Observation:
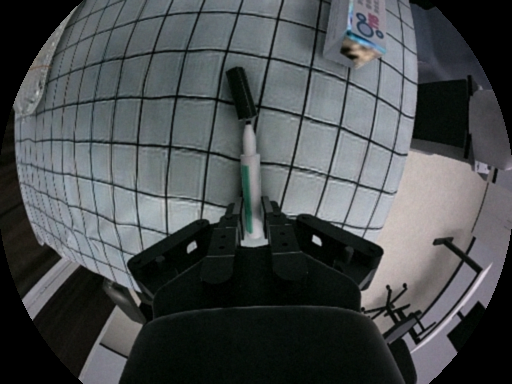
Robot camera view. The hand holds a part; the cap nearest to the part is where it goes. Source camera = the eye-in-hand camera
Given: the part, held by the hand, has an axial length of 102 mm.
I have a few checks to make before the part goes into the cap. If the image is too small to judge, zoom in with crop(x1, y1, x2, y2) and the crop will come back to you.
crop(190, 80, 290, 180)
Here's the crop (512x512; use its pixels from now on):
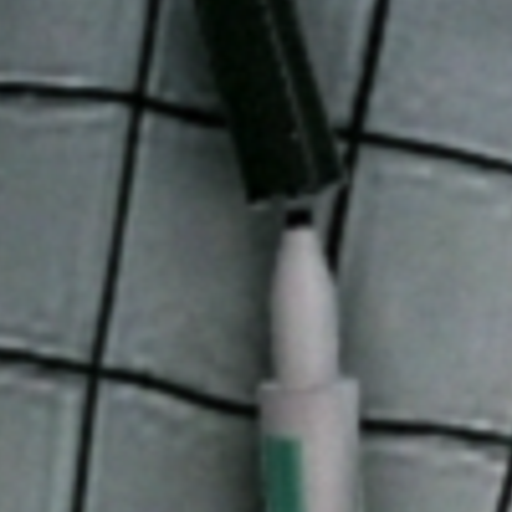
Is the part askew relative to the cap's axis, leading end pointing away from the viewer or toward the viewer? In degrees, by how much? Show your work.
If it were straight, the part would be seen about 86° from end-on
It's seen about 87° from end-on
Its back end leans 87 - 86 = 1° away from the viewer, so its leading end points toward the viewer
Answer: Toward, 1°
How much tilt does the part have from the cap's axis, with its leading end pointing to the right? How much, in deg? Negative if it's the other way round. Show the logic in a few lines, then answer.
Leading end at (297, 208)
30 mm back along its center line: (308, 400)
If it were straight, that would be at (346, 394)
The difference has a component of 39.0 px to the left
At about 6.4 px/mm, that's 39.0 / 6.4 = 6.1 mm
Its back end leans asin(6.1 / 30) = 12° that way, so its leading end points to the right
Answer: 12
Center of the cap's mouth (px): (297, 195)
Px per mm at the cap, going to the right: 6.6
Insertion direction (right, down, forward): [-0.25, -0.91, -0.32]
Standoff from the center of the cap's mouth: 2.0 mm
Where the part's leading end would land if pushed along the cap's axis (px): (294, 196)
